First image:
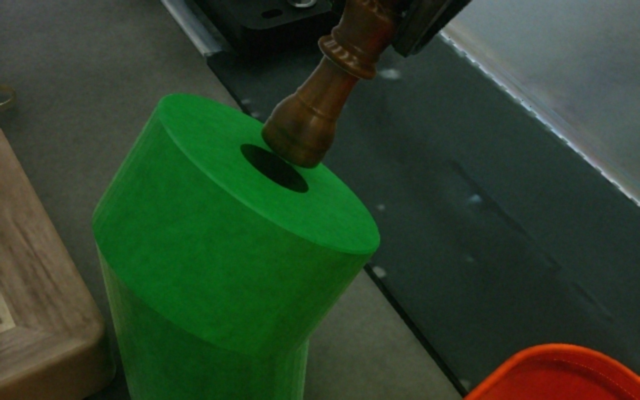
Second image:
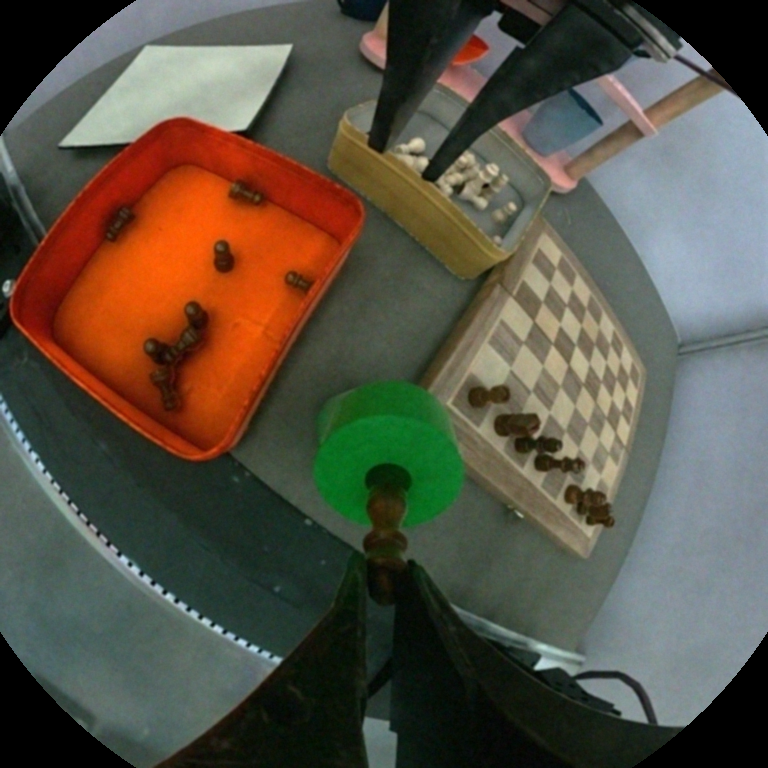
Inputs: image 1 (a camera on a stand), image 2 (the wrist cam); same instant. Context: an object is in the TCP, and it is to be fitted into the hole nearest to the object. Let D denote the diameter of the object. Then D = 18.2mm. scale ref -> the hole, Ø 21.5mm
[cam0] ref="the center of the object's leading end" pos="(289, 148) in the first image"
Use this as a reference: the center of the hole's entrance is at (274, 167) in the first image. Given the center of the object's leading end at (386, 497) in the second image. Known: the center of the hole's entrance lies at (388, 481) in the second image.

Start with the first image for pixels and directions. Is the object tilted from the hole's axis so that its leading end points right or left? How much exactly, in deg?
1° right
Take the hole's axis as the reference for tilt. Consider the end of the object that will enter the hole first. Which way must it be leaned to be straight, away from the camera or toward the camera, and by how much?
Toward the camera, 6°
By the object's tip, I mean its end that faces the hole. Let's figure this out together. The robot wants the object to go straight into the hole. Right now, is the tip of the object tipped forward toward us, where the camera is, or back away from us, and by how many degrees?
Back away from us, 6 degrees.
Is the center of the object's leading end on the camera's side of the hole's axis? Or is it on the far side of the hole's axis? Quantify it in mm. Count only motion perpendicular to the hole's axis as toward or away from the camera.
5 mm to the far side
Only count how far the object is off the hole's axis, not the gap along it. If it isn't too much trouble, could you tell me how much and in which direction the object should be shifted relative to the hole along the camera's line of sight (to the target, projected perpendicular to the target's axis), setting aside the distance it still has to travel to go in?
5 mm toward the camera
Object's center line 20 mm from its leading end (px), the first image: (328, 88)
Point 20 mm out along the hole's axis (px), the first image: (316, 106)
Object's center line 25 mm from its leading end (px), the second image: (385, 536)
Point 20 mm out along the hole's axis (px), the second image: (386, 513)
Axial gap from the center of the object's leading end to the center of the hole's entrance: 5 mm
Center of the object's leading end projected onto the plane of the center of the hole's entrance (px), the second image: (387, 490)
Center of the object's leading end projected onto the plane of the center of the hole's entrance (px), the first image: (278, 163)
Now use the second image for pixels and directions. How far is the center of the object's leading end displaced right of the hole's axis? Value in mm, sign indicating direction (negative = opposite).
0
